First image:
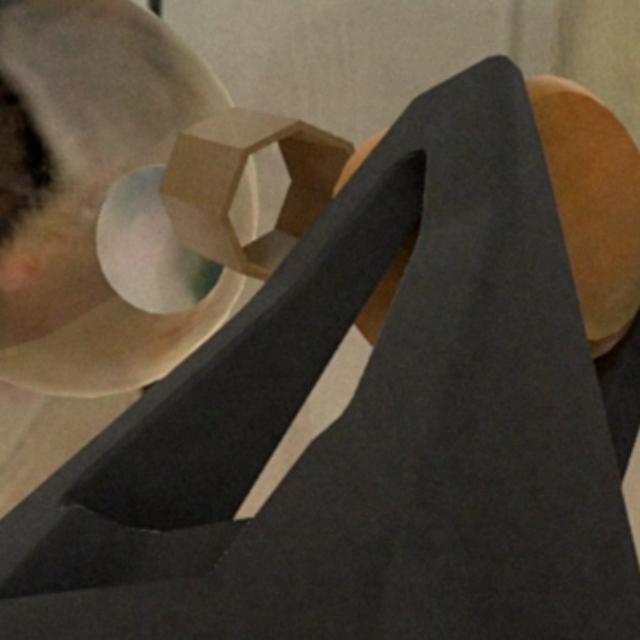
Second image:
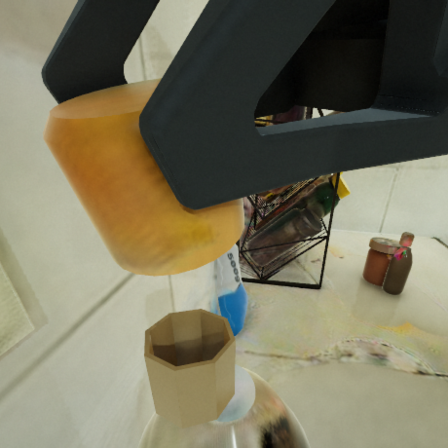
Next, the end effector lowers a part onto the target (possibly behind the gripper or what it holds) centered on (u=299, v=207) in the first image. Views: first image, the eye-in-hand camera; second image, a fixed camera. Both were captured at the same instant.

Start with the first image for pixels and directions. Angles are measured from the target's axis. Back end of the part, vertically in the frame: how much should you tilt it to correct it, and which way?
17°, down
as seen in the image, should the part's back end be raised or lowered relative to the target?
it should be lowered.
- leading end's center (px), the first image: [425, 246]
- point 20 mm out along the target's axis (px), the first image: [365, 228]
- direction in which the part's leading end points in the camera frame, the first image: [-0.63, 0.08, 0.78]
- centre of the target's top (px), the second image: [189, 335]
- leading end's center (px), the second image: [178, 228]
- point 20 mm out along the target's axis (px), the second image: [184, 279]
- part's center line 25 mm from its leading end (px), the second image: [140, 115]
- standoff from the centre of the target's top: 34 mm
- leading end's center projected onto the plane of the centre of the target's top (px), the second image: [188, 335]
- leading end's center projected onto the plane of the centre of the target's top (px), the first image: [300, 206]
